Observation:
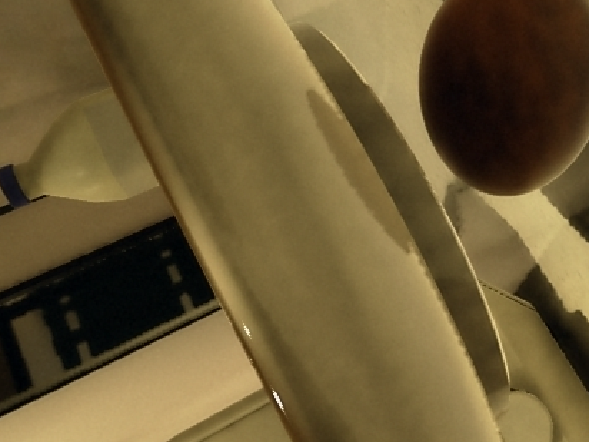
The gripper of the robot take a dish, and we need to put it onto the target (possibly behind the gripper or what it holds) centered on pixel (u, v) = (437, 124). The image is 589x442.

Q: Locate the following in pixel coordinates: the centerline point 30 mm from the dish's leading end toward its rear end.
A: (255, 293)
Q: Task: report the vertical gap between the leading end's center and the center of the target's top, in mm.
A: 20.2 mm
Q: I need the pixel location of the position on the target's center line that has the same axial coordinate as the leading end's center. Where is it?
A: (355, 162)
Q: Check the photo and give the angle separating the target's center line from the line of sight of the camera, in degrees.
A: 72 deg
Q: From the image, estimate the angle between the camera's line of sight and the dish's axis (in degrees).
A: 79 deg
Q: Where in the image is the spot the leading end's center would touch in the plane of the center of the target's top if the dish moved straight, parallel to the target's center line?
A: (474, 181)
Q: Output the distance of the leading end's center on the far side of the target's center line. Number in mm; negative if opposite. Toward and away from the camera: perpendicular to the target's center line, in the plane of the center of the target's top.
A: -6.7
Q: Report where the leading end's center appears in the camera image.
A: (391, 221)
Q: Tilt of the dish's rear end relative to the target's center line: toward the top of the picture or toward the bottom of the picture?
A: Down
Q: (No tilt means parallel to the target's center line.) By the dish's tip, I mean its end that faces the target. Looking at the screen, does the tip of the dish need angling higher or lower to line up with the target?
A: Lower
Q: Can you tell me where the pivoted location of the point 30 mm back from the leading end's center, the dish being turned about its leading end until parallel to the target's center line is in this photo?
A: (253, 288)
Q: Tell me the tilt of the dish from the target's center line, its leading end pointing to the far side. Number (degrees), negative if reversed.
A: -1
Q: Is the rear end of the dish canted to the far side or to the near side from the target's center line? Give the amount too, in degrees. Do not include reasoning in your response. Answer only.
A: Far side, 1 deg
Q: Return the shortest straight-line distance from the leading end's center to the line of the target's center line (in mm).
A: 15.9 mm
